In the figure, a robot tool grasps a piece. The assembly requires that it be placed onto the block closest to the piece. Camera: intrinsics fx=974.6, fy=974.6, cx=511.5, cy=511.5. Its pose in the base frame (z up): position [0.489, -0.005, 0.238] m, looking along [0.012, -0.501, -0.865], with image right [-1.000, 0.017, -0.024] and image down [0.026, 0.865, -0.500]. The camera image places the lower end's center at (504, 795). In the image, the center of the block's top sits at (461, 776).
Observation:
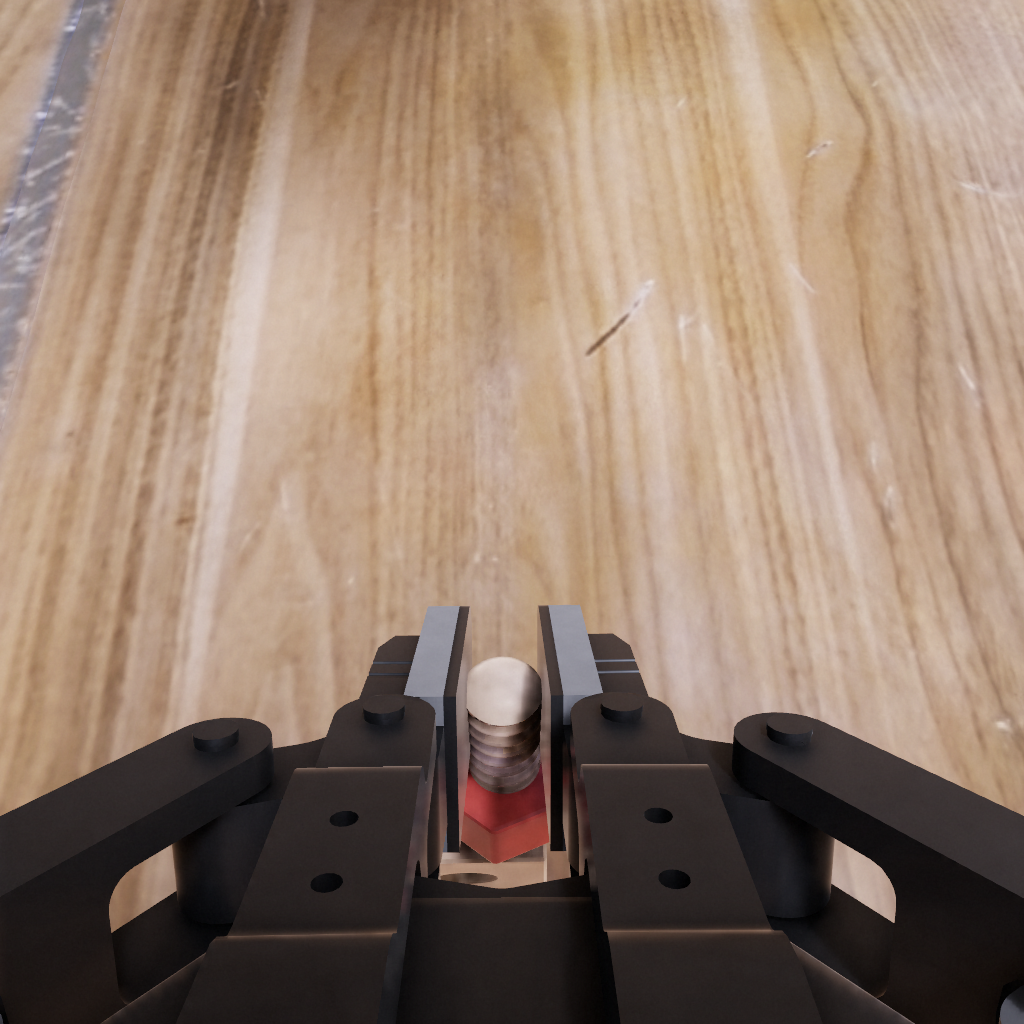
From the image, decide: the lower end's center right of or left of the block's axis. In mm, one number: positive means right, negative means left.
7.8

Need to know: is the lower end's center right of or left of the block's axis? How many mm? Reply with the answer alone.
7.8 mm right

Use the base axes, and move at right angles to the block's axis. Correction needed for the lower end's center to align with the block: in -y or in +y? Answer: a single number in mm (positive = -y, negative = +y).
4.7

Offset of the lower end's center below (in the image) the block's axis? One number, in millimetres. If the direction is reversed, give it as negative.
4.5

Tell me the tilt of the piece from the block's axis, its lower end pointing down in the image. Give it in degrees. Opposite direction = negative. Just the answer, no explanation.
14

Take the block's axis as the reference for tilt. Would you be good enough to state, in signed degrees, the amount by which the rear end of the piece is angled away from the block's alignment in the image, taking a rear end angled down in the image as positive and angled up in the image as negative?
-14°

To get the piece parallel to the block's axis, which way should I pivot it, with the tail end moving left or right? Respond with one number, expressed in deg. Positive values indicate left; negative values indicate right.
1

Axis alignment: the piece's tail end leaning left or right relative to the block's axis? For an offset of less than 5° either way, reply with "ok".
ok

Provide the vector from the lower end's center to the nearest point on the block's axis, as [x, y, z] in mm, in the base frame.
[7.7, -4.7, 0.0]

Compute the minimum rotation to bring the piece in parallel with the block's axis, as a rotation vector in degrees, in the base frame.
[-14, 1, 0]

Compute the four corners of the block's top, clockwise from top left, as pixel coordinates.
(382, 698), (542, 694), (547, 861), (374, 865)

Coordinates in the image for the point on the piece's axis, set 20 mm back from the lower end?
(503, 735)

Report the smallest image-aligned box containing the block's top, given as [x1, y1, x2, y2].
[374, 694, 547, 865]

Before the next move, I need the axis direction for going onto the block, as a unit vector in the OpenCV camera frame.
[0.02, 0.50, 0.87]

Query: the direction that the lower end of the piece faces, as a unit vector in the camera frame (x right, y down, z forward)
[0.00, 0.69, 0.72]

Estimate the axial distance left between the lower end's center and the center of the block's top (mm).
4.2

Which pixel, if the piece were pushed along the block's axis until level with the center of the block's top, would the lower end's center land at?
(505, 801)

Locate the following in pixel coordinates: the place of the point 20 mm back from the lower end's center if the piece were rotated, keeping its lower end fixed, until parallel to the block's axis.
(500, 764)
